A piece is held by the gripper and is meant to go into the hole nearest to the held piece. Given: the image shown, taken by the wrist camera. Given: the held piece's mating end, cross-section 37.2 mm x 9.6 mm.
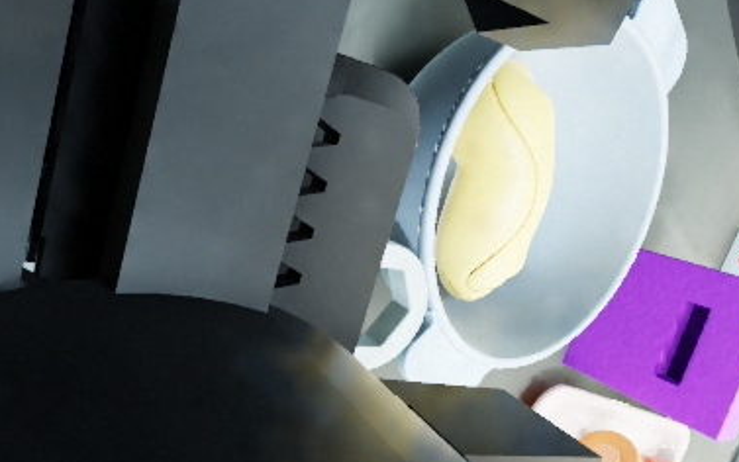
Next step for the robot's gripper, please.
Tilt the piece's tail end 4.2 deg toward the camera, pivoting on its leading end. Shift the piece 2 mm toward the camera. Then guide it straight in.

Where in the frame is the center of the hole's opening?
(681, 342)

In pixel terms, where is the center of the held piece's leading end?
(415, 308)

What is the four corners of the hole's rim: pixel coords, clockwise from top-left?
(683, 299), (711, 309), (678, 387), (652, 374)

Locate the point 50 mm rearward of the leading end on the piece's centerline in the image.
(270, 292)

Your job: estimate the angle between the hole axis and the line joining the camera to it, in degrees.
21.1 deg

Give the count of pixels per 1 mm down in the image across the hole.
2.1

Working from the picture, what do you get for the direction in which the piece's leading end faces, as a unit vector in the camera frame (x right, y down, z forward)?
[0.86, 0.15, 0.49]

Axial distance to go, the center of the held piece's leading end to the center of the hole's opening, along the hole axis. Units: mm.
181 mm

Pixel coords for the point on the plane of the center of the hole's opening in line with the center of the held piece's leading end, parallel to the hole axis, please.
(677, 343)

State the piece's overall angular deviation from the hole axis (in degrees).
4.2 deg
